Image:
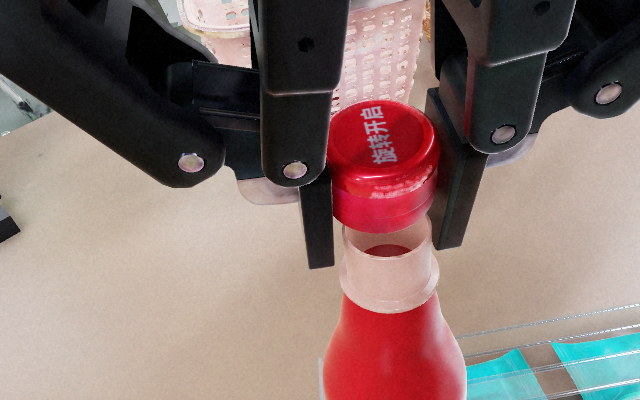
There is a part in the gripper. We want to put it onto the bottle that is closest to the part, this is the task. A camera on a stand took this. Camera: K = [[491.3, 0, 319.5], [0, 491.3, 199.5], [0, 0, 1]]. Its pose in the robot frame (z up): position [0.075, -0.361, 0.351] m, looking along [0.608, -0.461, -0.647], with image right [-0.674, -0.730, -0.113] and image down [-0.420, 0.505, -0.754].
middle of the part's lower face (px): [377, 189]
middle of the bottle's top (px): [386, 226]
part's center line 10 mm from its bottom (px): [377, 162]
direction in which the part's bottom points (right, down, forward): [0.09, 0.62, 0.78]
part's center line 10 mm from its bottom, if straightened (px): [375, 157]
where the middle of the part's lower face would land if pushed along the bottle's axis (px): [379, 221]
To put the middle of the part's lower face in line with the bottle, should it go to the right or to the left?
right
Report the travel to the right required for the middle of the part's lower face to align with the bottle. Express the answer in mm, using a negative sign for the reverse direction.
+1.9
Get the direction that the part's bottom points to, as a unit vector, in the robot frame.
[0.16, -0.11, -0.98]
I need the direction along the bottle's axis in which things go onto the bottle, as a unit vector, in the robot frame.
[0.00, 0.00, -1.00]
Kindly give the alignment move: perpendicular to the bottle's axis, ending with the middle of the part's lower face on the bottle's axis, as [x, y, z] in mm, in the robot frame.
[-2.6, 0.0, 0.0]
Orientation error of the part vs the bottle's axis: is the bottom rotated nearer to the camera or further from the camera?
further
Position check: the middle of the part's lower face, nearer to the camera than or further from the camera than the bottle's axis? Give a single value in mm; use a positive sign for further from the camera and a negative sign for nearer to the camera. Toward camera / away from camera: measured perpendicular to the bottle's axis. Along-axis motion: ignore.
+1.8
